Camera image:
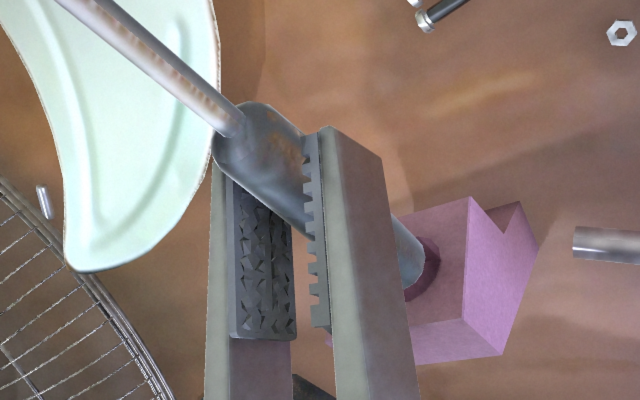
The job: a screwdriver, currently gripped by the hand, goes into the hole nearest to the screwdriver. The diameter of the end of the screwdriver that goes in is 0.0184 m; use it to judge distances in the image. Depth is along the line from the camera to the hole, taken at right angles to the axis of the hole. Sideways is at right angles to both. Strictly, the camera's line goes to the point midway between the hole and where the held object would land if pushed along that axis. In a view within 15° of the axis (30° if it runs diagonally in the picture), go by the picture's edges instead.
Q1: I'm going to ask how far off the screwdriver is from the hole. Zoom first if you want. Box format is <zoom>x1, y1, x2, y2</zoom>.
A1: <zoom>340, 210, 480, 350</zoom>
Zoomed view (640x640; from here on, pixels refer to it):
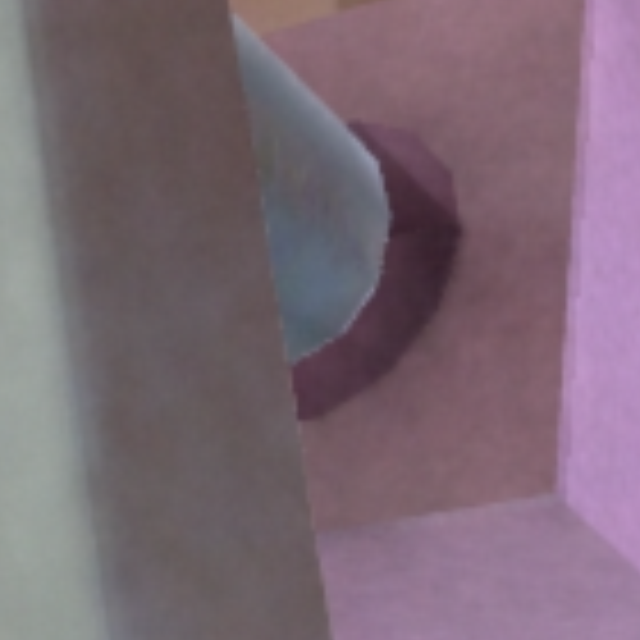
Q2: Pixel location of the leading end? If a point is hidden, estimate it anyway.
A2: (278, 254)
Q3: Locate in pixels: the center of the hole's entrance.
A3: (305, 270)
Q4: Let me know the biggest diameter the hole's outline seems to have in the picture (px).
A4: 348 px
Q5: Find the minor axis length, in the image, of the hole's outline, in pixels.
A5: 244 px
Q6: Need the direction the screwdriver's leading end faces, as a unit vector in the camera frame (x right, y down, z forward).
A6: [0.52, 0.42, 0.74]
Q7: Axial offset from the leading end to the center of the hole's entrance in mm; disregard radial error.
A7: 3 mm
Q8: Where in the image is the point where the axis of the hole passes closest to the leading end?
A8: (278, 245)
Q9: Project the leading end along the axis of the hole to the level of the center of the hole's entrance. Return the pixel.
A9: (305, 279)
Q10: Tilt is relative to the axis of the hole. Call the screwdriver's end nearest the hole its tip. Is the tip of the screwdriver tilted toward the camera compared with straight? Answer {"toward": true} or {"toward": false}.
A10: {"toward": false}
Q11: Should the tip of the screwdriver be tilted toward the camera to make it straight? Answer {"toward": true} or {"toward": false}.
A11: {"toward": true}
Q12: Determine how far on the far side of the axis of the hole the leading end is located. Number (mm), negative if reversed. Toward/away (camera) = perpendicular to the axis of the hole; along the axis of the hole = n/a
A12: -1
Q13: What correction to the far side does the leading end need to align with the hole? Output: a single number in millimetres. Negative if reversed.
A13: +1
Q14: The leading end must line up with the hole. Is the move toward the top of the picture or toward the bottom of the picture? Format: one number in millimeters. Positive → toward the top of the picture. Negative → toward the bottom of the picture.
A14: 0
